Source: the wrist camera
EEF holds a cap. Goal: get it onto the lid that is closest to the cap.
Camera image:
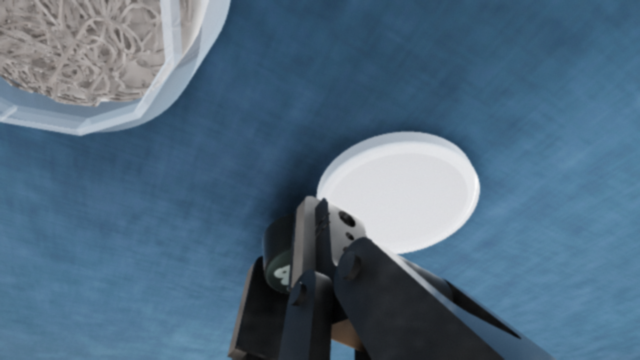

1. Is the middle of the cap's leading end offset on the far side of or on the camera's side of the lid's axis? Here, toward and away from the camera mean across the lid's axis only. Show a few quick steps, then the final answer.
Leading end at [299, 238], lid at [396, 208]
Gap along the axis ≈ 5.9 mm
Pushed straight on, it lands at [299, 226]
Its miss has a component of 9.9 px away from the camera
Scale that way ≈ 1.71 px/mm
Offset = 9.9 / 1.71 = 5.8 mm
Answer: Far side

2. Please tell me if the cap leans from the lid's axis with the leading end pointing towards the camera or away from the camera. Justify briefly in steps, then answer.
Leading end at [299, 238]
10 mm back along its center line: [302, 259]
If it were straight, that would be at [298, 260]
The difference has a component of 0.8 px towards the camera
At about 1.65 px/mm, that's 0.8 / 1.65 = 0.5 mm
Its tail end leans asin(0.5 / 10) = 3° that way, so its leading end points away from the camera
Answer: Away
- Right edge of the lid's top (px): [478, 201]
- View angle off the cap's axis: 48 degrees
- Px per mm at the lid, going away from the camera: 1.8
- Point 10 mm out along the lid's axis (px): [401, 229]
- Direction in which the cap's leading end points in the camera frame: [-0.19, -0.60, 0.78]
